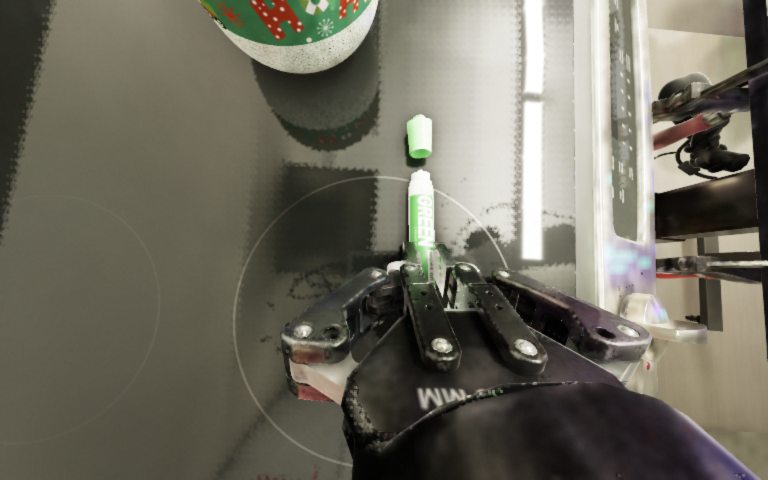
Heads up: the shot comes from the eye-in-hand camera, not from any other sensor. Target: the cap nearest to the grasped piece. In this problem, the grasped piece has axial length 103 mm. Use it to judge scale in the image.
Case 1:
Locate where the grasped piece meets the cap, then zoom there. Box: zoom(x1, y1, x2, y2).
zoom(350, 120, 470, 240)
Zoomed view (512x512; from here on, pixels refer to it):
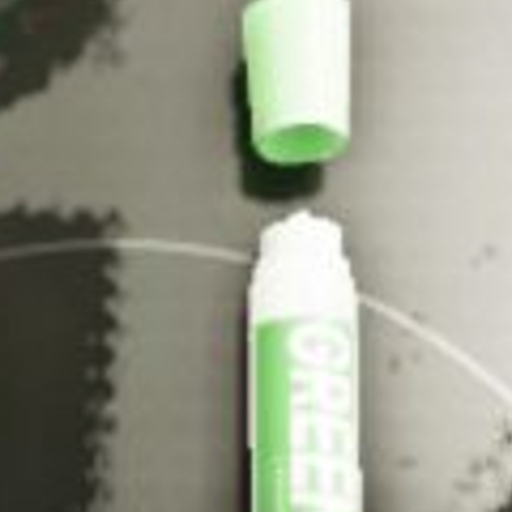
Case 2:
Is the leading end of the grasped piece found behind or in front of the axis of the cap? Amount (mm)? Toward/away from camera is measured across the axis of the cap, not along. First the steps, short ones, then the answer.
Leading end at [300, 212], cap at [300, 144]
Gap along the axis ≈ 11.5 mm
Pushed straight in, it lands at [298, 149]
Its miss has a component of 5.2 px away from the viewer
Scale that way ≈ 2.51 px/mm
Offset = 5.2 / 2.51 = 2.1 mm
Final answer: Behind, 2.1 mm
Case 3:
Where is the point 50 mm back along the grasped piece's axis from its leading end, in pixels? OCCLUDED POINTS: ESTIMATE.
[305, 497]
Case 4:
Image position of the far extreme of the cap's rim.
[300, 161]
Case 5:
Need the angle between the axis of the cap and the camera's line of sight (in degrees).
65°
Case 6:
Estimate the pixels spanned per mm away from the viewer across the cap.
2.5
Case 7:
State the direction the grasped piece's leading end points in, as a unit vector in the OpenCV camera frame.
[0.00, -0.99, 0.11]
